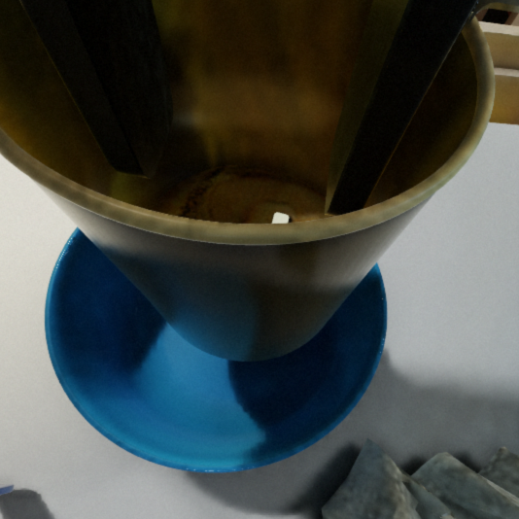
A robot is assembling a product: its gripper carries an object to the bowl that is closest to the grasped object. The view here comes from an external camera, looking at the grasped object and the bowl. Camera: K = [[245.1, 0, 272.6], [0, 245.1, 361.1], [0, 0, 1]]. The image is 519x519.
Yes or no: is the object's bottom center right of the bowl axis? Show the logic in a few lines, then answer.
Bottom at (248, 271), bowl at (225, 292)
Gap along the axis ≈ 2.1 mm
Pushed straight in, it lands at (249, 275)
Its miss has a component of 25.4 px right
Scale that way ≈ 2.84 px/mm
Offset = 25.4 / 2.84 = 8.9 mm
So: yes

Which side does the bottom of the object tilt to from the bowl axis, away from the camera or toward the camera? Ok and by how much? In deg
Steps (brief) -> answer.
Bottom at (248, 271)
50 mm back along its center line: (243, 74)
If it were straight, that would be at (242, 80)
The difference has a component of 6.4 px away from the camera
At about 4.71 px/mm, that's 6.4 / 4.71 = 1.4 mm
Its top leans asin(1.4 / 50) = 2° that way, so its bottom points toward the camera
So: toward, 2°

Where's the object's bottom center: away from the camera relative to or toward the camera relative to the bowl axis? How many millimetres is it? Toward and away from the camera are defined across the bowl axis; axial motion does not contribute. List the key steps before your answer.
Bottom at (248, 271), bowl at (225, 292)
Gap along the axis ≈ 2.1 mm
Pushed straight in, it lands at (249, 275)
Its miss has a component of 14.6 px away from the camera
Scale that way ≈ 2.55 px/mm
Offset = 14.6 / 2.55 = 5.7 mm
So: away, 5.7 mm
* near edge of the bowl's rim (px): (244, 462)
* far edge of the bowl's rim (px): (211, 164)
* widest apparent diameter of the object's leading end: 185 px
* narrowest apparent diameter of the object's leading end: 163 px
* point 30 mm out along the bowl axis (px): (210, 226)
